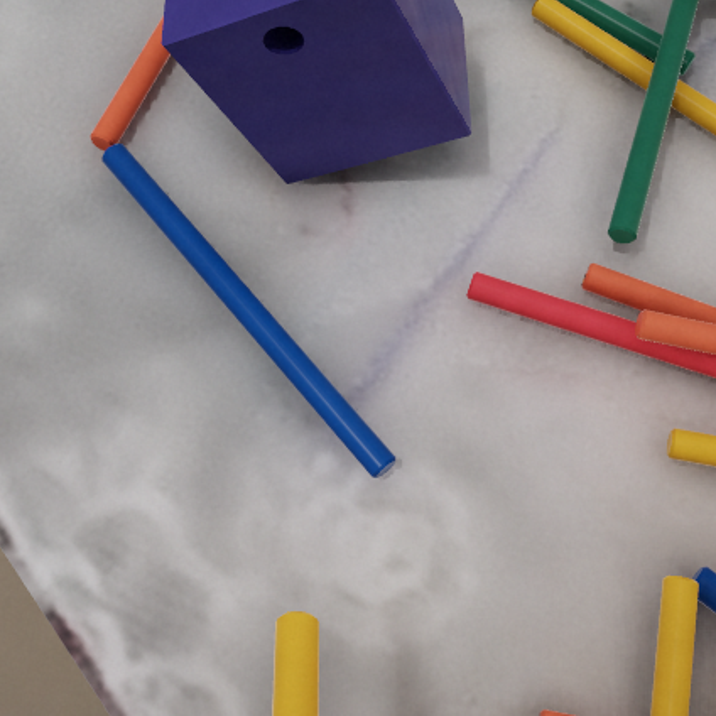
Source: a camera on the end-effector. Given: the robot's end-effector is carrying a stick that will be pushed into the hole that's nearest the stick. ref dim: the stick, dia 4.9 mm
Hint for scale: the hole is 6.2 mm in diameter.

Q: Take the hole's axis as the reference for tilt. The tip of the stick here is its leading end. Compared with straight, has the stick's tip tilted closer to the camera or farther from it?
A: Farther from the camera.
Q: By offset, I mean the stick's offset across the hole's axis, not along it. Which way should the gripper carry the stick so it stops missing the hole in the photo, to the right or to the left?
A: It should carry it to the left.
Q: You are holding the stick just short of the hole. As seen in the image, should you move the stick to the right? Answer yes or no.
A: No
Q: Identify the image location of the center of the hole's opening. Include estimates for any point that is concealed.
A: [283, 40]
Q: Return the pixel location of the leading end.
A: [297, 618]
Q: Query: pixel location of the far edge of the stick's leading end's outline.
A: [297, 627]
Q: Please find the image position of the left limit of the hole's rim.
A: [262, 40]
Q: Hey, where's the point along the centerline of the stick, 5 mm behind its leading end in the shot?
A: [296, 662]
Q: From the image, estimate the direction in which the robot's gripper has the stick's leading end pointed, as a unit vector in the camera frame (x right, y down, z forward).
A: [0.01, -0.76, 0.65]
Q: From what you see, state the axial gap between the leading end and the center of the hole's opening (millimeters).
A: 83 mm
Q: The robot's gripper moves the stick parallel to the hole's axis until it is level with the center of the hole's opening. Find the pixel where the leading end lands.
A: [304, 40]
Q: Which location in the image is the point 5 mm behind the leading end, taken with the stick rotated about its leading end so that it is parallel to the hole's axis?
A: [296, 665]
